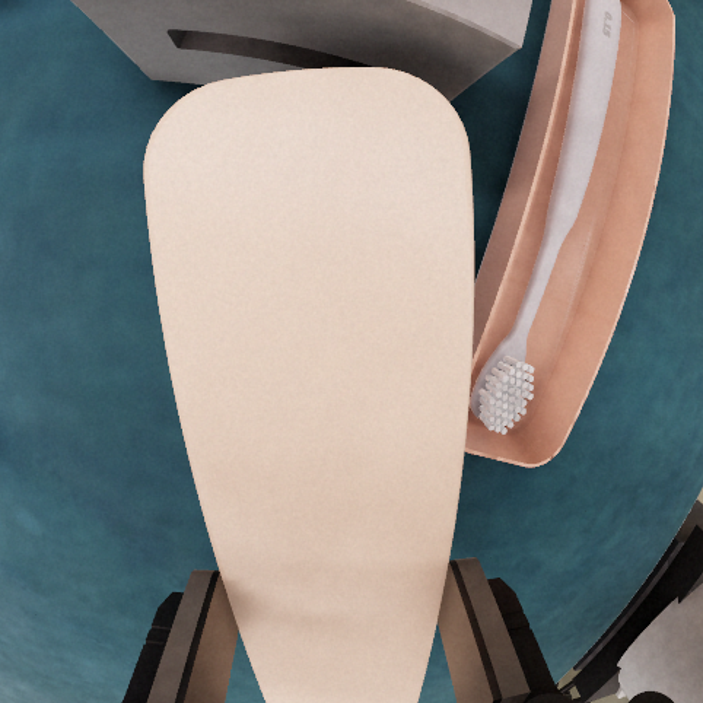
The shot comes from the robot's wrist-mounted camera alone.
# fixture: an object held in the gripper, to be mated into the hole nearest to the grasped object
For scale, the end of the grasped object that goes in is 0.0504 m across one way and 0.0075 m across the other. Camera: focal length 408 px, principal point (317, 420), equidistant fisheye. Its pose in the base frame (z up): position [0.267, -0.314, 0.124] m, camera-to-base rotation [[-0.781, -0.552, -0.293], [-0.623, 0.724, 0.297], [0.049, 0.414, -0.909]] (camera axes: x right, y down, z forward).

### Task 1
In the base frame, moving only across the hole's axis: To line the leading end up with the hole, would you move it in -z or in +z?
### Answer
-z
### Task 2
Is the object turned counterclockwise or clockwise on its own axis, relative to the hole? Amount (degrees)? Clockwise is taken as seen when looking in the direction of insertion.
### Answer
counterclockwise, 4°
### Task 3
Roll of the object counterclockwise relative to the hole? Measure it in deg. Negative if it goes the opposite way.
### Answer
4
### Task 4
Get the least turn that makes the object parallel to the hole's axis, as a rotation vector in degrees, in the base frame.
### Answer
[0, 0, -20]
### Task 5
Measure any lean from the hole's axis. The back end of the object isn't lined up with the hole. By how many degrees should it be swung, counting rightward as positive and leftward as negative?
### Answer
-20°
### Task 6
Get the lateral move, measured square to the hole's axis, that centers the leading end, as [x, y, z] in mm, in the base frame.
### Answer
[7.0, 2.9, -26.3]
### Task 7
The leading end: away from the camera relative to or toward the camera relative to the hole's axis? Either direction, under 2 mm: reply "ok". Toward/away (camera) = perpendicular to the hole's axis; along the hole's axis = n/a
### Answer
toward
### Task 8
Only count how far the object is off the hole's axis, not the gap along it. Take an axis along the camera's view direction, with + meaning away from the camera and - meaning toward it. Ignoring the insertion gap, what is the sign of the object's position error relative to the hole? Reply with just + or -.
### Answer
-
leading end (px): (297, 76)
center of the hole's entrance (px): (285, 54)
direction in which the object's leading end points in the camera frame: [-0.07, -0.91, -0.41]
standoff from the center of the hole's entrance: 1.6 cm
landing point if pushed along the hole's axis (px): (326, 2)
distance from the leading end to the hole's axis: 2.7 cm
